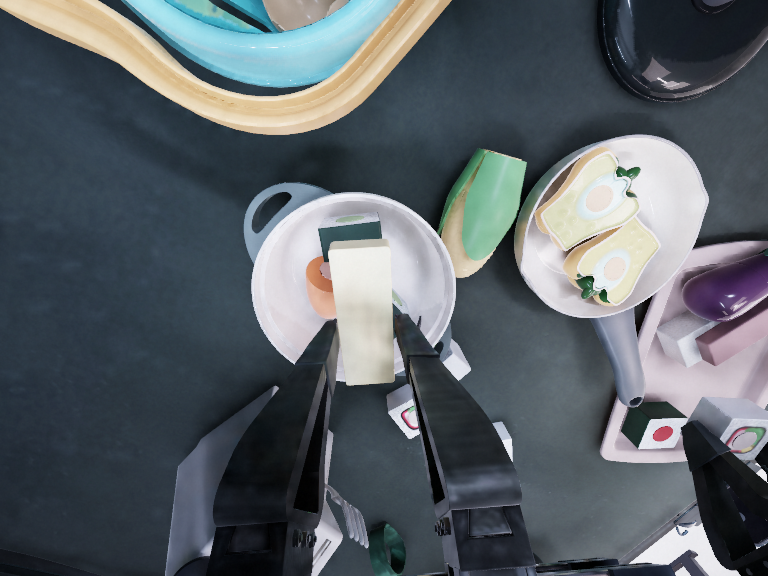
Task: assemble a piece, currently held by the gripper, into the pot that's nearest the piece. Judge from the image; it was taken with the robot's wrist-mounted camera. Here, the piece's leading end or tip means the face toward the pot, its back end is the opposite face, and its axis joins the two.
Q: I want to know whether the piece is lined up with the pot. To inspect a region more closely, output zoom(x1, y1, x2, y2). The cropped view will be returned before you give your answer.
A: zoom(150, 30, 540, 420)
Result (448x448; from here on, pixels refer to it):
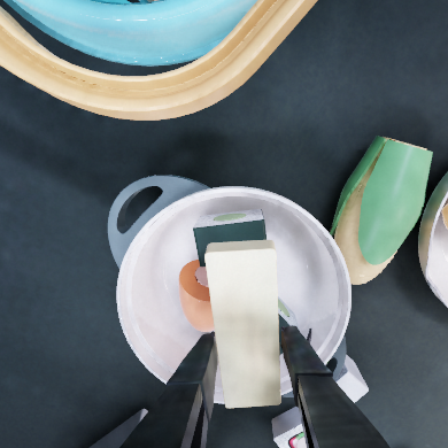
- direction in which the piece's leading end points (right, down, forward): [-0.05, -0.48, 0.88]

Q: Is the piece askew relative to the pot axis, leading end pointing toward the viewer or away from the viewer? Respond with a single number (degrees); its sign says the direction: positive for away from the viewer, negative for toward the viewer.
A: -7

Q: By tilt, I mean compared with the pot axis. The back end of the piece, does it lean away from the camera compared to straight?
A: Yes

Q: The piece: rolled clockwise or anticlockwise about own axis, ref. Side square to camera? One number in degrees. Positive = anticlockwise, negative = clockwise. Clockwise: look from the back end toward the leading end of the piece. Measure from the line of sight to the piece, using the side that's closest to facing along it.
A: 4
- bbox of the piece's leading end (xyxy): [206, 238, 279, 393]
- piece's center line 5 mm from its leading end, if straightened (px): (247,330)

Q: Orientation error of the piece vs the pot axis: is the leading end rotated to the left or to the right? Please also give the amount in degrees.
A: right, 1°

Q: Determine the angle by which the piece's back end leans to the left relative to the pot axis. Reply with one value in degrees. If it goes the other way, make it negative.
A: 1
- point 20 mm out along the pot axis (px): (236,326)

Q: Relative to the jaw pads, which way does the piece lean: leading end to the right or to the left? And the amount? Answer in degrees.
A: left, 1°

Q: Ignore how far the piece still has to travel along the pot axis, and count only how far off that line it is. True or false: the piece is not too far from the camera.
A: True

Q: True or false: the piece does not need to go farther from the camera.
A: False
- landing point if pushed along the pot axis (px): (246,300)
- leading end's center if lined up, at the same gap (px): (235,335)
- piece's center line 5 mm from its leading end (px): (247,331)
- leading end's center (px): (247,325)
